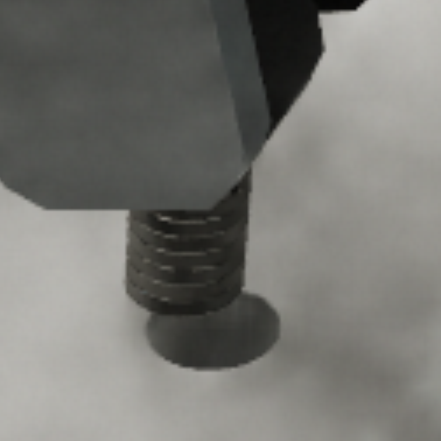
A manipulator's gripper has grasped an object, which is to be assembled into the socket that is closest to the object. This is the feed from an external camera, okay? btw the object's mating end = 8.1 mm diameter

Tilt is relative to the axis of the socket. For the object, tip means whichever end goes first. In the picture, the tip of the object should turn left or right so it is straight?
right

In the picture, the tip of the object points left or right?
left

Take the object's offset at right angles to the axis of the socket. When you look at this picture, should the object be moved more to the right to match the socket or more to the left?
right

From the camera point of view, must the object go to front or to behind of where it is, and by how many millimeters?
To front, 3.0 mm

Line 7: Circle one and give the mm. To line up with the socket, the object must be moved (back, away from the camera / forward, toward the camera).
Forward, toward the camera, 3.0 mm

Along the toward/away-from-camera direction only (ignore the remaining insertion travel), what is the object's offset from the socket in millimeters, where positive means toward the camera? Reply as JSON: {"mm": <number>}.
{"mm": -3.0}
